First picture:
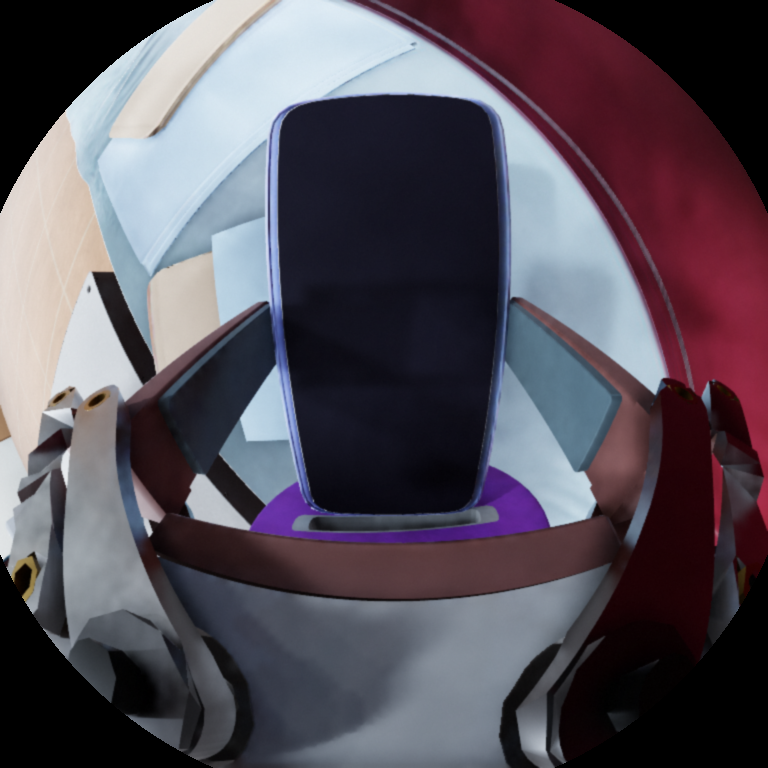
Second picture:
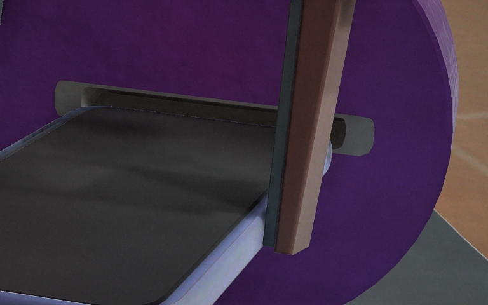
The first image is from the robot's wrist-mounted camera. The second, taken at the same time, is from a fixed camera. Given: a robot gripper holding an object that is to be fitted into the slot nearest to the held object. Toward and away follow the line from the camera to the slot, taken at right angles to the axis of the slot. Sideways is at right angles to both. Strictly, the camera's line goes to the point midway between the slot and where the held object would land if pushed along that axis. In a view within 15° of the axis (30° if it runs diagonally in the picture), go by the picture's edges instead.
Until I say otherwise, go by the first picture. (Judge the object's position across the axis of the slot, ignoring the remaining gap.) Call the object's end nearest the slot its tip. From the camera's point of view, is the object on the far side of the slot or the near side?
The far side
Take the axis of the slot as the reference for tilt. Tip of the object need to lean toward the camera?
Yes
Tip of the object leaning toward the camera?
No
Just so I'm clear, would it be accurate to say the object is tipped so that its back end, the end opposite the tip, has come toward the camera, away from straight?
Yes
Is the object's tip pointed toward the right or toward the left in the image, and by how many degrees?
Toward the left, 4°
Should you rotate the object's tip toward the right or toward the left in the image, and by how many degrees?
Toward the right, 4°
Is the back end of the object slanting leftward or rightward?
It slants rightward.
